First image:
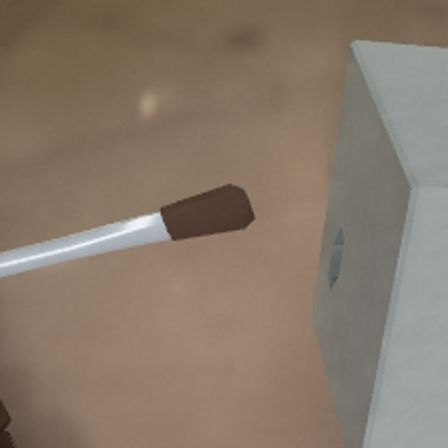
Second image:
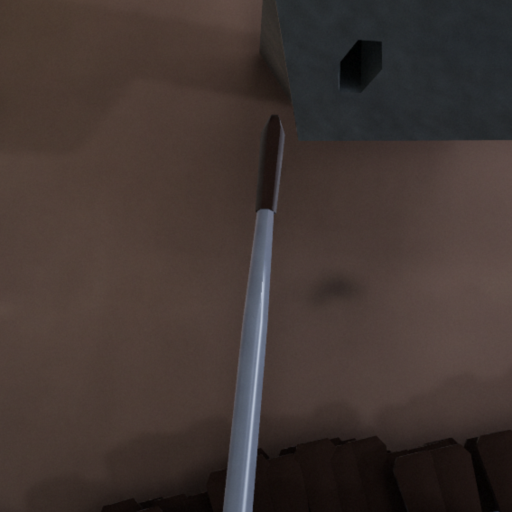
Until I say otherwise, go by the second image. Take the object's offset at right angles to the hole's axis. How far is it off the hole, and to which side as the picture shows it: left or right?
9.1 mm to the left
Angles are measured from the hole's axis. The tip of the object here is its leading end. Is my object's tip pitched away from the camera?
No.
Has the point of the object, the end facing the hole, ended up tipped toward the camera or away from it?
Toward the camera
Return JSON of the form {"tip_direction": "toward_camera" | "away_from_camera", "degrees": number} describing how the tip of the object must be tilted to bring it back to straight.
{"tip_direction": "away_from_camera", "degrees": 21}
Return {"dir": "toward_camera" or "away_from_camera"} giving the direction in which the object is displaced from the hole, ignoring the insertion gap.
{"dir": "toward_camera"}
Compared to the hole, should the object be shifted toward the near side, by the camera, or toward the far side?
Toward the far side, 0.8 mm.
